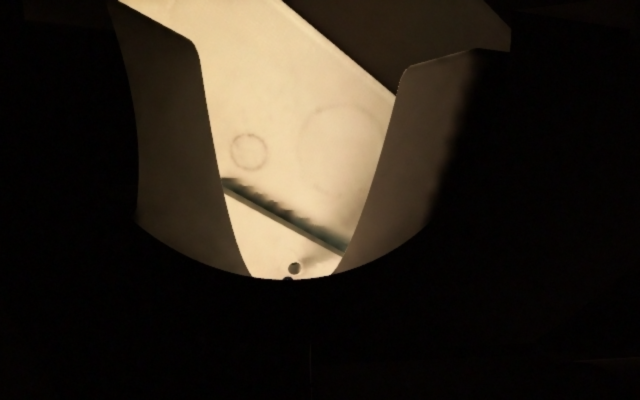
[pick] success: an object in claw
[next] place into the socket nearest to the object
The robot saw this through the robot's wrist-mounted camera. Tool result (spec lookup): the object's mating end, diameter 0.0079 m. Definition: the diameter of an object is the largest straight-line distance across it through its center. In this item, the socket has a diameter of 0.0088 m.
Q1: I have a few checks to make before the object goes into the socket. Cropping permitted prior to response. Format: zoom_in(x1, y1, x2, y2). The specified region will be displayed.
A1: zoom_in(250, 210, 350, 310)
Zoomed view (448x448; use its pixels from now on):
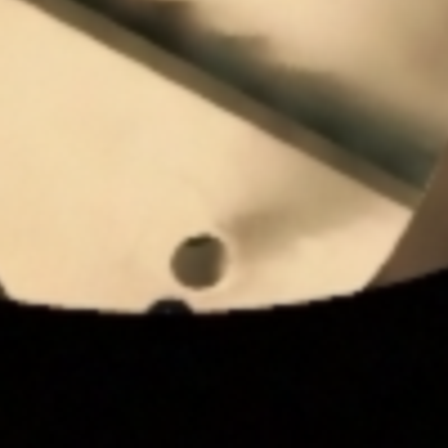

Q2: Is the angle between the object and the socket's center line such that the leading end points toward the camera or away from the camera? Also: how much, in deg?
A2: Can't tell exactly from this view: somewhere between 6° away and 46° away. A closer look or another angle would help.

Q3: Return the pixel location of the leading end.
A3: (168,325)

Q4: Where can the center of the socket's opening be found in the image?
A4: (201,262)

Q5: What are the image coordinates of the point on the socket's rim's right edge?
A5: (230,257)

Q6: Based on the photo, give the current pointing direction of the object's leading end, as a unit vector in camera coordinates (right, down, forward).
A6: [-0.16, 0.01, 0.99]

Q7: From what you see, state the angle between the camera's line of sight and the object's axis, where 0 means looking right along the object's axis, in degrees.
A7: 19°

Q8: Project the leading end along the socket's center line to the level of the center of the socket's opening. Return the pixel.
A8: (163,269)

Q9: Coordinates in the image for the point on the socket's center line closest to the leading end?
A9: (209,317)
